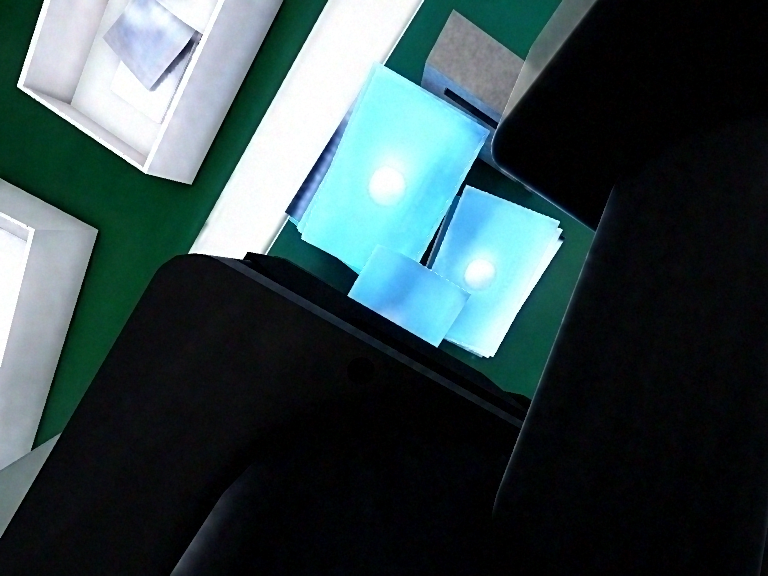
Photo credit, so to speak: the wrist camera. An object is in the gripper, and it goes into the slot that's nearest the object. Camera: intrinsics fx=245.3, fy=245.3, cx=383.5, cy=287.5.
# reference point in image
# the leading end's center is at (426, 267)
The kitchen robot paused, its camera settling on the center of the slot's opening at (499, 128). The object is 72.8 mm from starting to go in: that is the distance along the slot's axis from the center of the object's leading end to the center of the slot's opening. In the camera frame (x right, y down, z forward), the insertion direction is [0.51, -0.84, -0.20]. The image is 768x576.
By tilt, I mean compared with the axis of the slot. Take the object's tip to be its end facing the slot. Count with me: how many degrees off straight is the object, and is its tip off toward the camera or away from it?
5 degrees, away from the camera.
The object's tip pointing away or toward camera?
away
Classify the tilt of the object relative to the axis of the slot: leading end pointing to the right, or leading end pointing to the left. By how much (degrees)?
Left, 1°
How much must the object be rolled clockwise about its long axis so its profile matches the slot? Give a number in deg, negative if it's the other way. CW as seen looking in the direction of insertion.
+1
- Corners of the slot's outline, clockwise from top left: (445, 86), (555, 162), (548, 165), (443, 93)
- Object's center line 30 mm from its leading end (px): (397, 314)
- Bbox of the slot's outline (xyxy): [443, 86, 555, 165]
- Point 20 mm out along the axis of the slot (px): (474, 168)
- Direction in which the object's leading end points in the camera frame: [0.50, -0.86, -0.12]
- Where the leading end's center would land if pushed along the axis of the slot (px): (509, 135)
